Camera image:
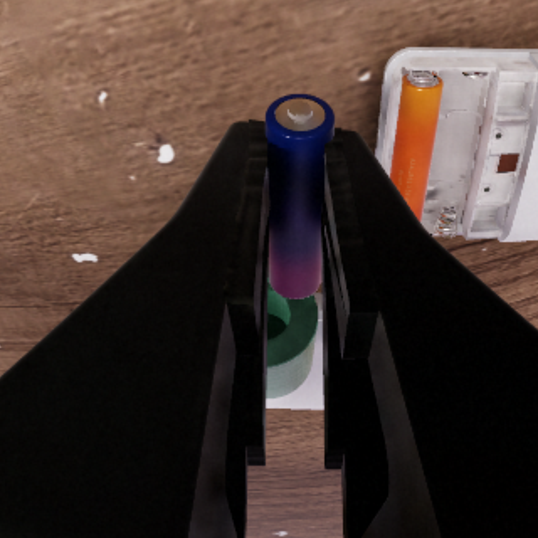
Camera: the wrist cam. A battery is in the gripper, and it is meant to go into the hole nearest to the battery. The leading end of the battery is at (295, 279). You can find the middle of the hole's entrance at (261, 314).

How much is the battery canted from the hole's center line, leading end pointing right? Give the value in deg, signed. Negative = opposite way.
-1
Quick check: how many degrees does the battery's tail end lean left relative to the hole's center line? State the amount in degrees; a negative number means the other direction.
-1
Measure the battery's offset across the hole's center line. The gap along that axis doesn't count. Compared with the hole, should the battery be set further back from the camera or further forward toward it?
Further forward
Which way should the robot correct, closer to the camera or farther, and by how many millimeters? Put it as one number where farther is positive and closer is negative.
-3.7 mm
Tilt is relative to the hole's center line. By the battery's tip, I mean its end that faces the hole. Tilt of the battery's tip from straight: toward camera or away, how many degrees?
Toward, 12°
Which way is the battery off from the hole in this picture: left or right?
right
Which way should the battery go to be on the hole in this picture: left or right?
left
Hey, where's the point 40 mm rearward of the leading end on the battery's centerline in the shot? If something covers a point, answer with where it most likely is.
(299, 131)
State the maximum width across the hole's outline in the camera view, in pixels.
57 px
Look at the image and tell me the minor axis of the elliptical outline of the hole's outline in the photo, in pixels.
52 px
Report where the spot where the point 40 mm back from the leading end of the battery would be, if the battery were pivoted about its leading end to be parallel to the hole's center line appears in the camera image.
(297, 175)
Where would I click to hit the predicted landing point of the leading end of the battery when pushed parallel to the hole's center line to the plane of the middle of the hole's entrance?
(294, 296)
